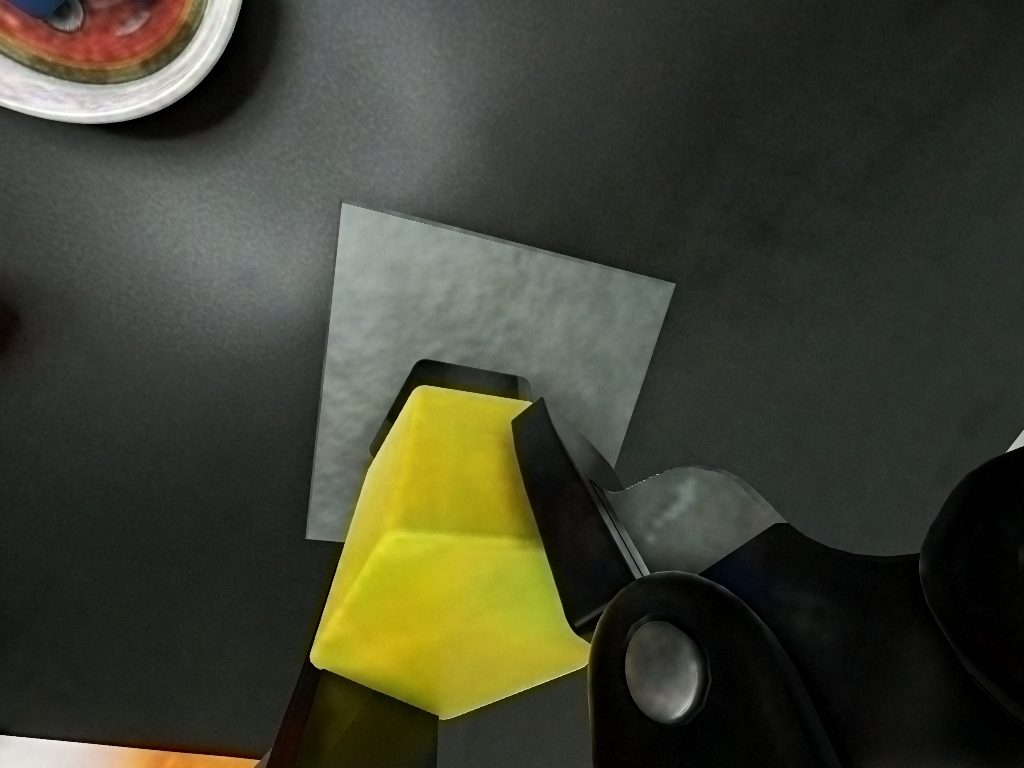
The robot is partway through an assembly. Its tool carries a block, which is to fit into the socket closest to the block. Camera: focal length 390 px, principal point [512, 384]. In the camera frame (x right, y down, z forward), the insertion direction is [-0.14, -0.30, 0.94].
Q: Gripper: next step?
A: Tilt the block's rear end 7.5° to the near side, pivoting on its leading end. Then slide it straight in.
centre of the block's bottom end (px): [463, 460]
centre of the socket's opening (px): [460, 438]
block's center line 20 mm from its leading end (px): [465, 527]
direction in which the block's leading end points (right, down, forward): [-0.13, -0.43, 0.89]
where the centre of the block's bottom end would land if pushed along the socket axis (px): [461, 437]
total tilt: 7.5°
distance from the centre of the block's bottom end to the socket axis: 0.4 mm
